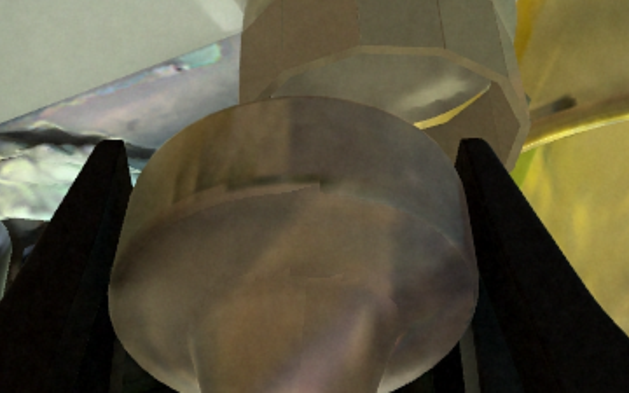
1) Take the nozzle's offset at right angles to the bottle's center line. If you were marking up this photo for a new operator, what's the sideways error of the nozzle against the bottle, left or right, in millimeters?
Left, 11.8 mm

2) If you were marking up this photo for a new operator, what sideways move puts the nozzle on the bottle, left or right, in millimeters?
Right, 11.8 mm

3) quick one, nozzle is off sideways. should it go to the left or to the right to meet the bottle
to the right

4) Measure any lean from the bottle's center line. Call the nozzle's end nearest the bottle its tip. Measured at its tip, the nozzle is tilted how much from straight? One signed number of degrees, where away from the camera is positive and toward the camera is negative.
+13°

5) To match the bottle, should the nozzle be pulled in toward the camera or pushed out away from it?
Pulled in
